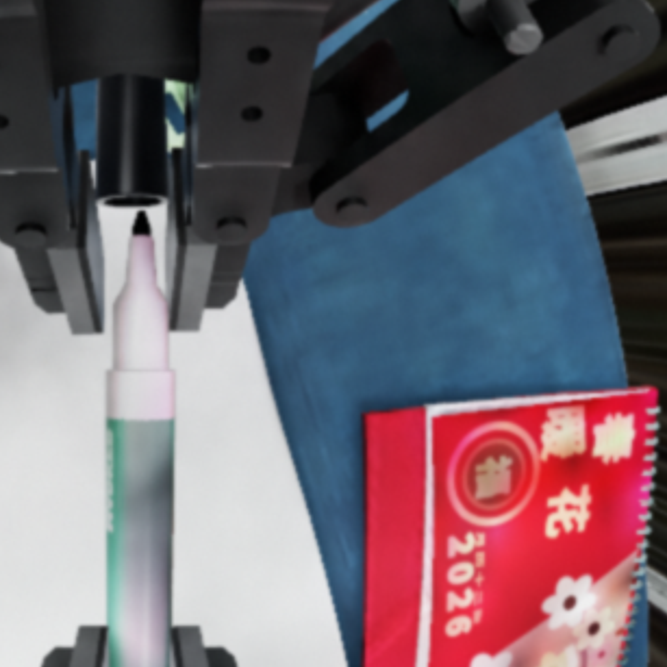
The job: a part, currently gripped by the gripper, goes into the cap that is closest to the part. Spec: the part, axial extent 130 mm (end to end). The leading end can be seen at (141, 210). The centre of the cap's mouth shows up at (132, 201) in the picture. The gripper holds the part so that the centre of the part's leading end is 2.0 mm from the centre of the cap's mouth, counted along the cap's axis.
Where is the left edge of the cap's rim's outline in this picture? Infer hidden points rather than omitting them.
(103, 202)
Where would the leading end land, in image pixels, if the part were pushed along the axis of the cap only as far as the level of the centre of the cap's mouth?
(141, 201)
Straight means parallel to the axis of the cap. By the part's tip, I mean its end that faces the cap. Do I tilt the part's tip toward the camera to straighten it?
Yes.
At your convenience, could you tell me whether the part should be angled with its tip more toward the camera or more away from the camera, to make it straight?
Toward
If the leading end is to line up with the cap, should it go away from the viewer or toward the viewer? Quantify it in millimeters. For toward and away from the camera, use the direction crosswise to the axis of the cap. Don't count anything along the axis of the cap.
Can't tell exactly from this view: somewhere between 6.0 mm toward and 5.0 mm away. A closer look or another angle would help.
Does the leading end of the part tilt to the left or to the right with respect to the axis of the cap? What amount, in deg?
right, 2°
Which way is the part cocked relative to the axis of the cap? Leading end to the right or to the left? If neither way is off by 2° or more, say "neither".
neither
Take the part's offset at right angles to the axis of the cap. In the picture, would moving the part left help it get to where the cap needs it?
Yes
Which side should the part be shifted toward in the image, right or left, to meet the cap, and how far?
Left, 1.8 mm
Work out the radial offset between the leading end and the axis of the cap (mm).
1.8 mm
